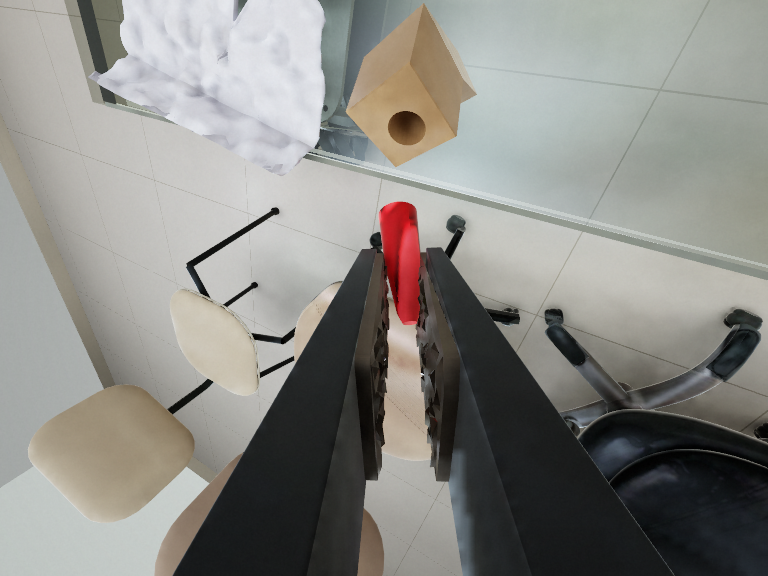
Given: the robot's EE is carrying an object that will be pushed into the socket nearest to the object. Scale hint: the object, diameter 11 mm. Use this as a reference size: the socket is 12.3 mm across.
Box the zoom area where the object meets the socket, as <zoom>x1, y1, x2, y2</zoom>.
<zoom>250, 10, 550, 310</zoom>
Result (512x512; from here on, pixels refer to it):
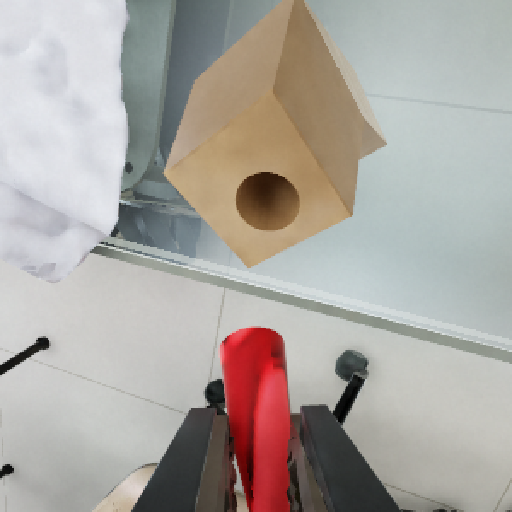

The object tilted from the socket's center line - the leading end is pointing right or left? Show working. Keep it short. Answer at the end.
Leading end at x=252, y=349
20 mm back along its center line: x=264, y=456
If it were straight, that would be at x=231, y=456
The difference has a component of 32.3 px right
At about 6.61 px/mm, that's 32.3 / 6.61 = 4.9 mm
Its back end leans asin(4.9 / 20) = 14° that way, so its leading end points left
Answer: left

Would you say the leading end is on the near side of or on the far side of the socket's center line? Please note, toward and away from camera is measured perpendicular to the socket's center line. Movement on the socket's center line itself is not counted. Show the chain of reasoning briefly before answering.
Leading end at x=252, y=349, socket at x=267, y=203
Gap along the axis ≈ 32.6 mm
Pushed straight in, it lands at x=279, y=210
Its miss has a component of 4.8 px to the far side
Scale that way ≈ 4.65 px/mm
Offset = 4.8 / 4.65 = 1.0 mm
Answer: far side

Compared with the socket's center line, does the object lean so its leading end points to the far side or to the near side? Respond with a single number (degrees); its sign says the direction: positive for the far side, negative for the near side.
3

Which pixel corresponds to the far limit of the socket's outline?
x=262, y=230

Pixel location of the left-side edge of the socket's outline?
x=235, y=196

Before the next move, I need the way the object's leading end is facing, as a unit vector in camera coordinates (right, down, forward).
[-0.07, -0.91, 0.40]
